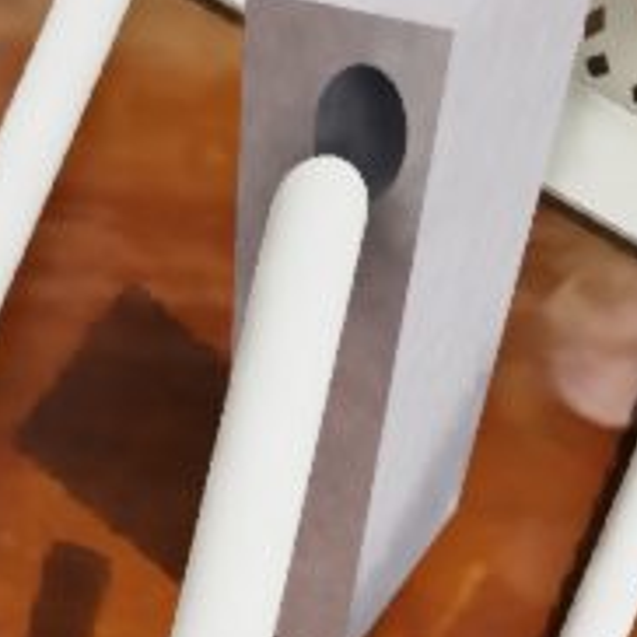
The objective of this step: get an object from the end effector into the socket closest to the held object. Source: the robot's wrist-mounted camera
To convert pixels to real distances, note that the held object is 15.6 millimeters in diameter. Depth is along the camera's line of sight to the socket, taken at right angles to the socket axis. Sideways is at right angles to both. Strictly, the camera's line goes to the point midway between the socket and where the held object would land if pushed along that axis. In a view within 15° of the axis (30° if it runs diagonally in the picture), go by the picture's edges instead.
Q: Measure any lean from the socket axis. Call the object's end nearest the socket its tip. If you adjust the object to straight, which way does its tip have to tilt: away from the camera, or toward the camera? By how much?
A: Toward the camera, 11 degrees

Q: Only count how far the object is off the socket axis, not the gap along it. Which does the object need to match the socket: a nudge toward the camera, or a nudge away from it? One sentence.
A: It needs a nudge toward the camera.

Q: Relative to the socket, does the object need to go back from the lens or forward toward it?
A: Forward toward the lens, 4.1 mm.

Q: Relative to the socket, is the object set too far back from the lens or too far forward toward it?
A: Too far back from the lens, 4.1 mm.

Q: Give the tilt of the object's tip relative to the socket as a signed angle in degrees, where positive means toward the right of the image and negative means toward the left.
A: -20°

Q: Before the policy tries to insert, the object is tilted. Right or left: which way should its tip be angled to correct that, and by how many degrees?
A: Right, 20 degrees

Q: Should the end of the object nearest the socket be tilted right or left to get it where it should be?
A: right
